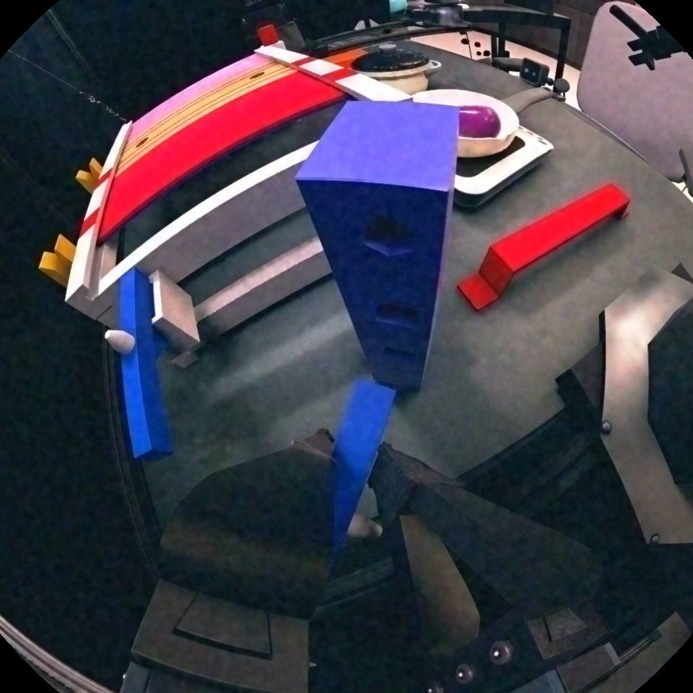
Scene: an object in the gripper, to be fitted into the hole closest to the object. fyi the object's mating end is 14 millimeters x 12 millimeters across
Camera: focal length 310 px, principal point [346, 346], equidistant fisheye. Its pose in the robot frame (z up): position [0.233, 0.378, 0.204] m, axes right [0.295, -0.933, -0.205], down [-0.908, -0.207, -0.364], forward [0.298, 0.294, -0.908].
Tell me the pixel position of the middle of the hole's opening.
[394, 316]
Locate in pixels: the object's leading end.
[375, 385]
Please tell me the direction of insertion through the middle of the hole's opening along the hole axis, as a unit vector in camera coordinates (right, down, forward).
[0.30, -0.91, 0.30]
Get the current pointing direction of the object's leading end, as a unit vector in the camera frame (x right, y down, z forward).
[0.32, -0.93, 0.19]
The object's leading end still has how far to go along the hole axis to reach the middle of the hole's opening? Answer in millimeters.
24 mm
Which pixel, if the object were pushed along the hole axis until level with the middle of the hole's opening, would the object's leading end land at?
[391, 326]
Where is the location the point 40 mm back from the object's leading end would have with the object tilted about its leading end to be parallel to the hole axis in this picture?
[343, 489]
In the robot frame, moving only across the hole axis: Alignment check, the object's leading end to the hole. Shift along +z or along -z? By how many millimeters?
+z, 10 mm
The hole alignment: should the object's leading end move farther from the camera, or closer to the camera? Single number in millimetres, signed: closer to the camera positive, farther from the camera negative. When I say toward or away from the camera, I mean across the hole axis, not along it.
10
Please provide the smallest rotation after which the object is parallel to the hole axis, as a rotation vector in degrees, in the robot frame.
[0, 6, 3]
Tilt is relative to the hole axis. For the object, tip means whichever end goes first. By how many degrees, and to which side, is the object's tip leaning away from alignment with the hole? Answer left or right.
2 degrees, right
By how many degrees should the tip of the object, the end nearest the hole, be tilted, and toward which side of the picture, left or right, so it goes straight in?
2° to the left
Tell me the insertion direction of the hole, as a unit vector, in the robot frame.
[1.00, 0.00, 0.00]
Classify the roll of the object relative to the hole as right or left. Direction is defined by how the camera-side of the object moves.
right
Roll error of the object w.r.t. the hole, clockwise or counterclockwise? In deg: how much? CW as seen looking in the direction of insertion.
clockwise, 19 degrees
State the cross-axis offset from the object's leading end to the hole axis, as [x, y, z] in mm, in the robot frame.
[0.0, -1.9, 10.2]
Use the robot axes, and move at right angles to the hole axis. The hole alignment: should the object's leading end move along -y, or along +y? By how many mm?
-y, 2 mm
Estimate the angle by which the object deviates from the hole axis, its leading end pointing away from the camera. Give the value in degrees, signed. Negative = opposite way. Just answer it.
-6
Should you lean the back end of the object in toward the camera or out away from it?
toward
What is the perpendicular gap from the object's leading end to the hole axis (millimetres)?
10 mm
